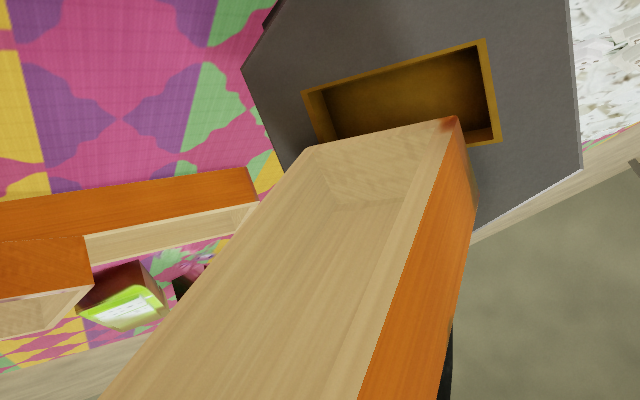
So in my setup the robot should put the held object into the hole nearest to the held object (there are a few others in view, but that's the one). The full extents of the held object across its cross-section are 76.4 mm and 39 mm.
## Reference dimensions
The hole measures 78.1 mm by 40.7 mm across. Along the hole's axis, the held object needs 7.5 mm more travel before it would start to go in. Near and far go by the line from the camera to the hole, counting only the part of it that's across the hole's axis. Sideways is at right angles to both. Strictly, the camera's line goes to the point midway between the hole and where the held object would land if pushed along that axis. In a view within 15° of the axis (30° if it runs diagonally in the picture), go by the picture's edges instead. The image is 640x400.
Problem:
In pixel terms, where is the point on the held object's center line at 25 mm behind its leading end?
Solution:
[371, 199]
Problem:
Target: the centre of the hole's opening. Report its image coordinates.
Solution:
[395, 114]
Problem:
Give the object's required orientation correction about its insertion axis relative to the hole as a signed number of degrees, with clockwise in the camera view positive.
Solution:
2.2°
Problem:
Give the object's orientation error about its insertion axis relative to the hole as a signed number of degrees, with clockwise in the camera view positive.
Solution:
-2.2°
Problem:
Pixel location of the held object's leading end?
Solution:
[387, 167]
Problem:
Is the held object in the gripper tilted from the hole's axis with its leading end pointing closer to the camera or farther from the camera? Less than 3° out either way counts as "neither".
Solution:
closer
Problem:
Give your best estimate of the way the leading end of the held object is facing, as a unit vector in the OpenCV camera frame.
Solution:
[0.40, -0.60, 0.69]
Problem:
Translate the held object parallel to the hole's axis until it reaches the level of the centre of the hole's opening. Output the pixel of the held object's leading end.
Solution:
[391, 161]
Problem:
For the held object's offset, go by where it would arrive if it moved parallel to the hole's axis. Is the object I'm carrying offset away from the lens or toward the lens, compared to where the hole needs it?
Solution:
It's offset away from the lens.
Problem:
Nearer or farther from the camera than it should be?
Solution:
farther
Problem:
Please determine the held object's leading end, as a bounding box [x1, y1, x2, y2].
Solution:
[306, 113, 480, 207]
